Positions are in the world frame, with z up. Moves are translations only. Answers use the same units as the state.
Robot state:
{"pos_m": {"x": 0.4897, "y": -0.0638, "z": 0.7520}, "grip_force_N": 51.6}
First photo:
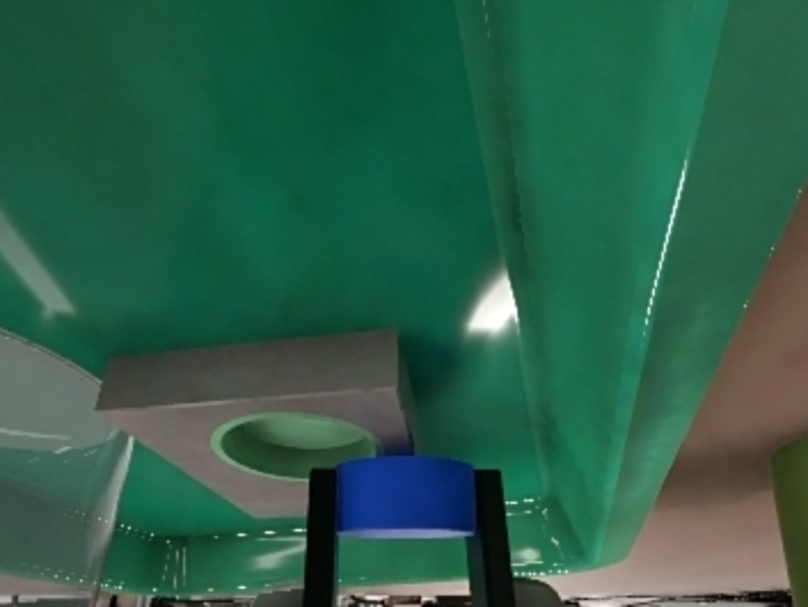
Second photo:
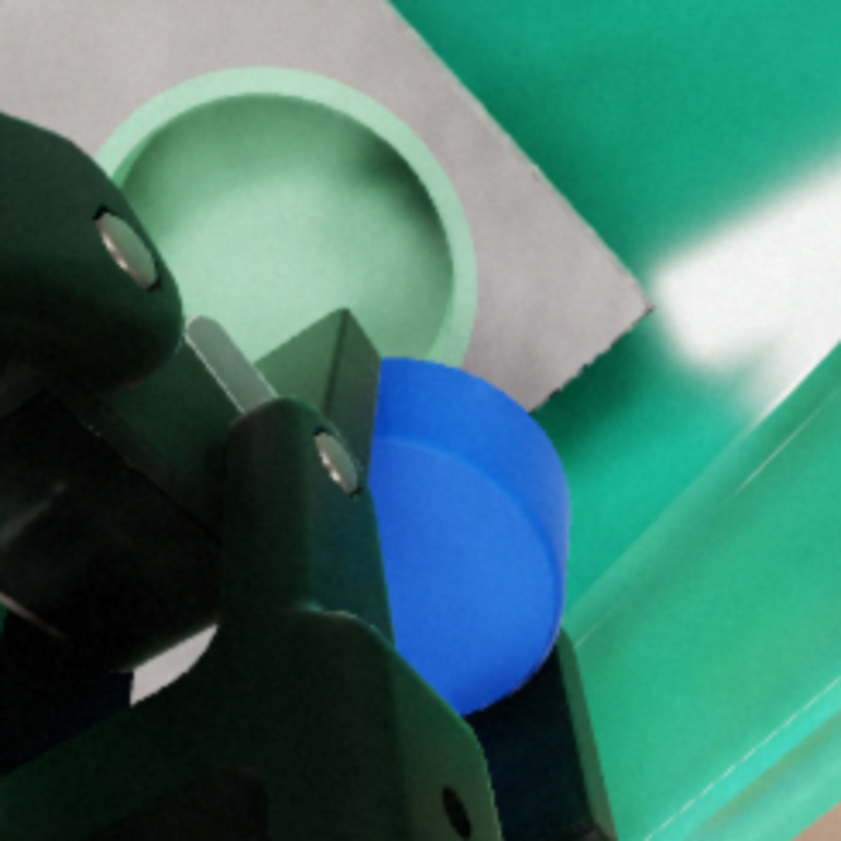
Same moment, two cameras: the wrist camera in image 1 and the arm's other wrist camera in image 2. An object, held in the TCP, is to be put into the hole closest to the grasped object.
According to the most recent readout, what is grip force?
51.6 N
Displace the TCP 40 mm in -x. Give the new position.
{"x": 0.4497, "y": -0.0638, "z": 0.7520}
